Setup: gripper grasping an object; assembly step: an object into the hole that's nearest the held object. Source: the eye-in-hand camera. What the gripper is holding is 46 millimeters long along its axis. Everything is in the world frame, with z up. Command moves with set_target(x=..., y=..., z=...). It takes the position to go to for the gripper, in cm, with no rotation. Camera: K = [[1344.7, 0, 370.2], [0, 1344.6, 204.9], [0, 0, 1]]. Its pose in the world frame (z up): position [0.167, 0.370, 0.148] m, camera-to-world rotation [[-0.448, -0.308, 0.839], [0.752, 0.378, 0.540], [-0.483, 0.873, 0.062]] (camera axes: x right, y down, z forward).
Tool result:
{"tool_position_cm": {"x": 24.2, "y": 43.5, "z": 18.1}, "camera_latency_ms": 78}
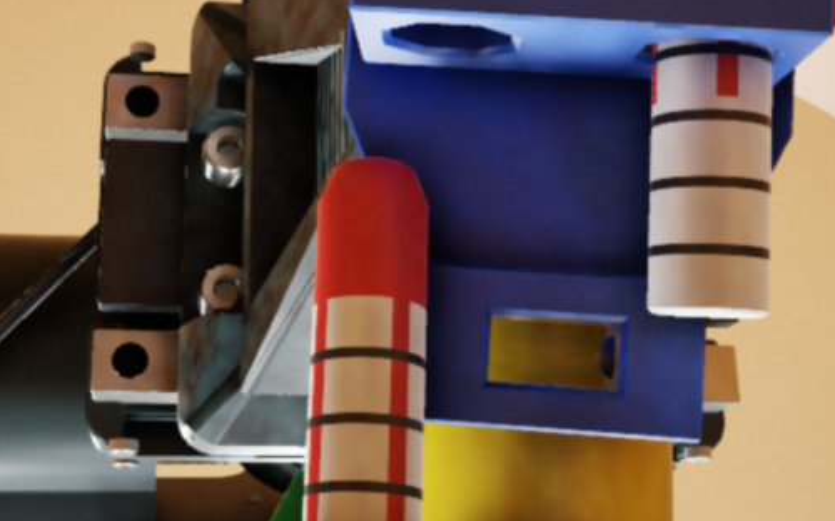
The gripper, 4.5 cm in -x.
set_target(x=19.7, y=43.5, z=18.1)
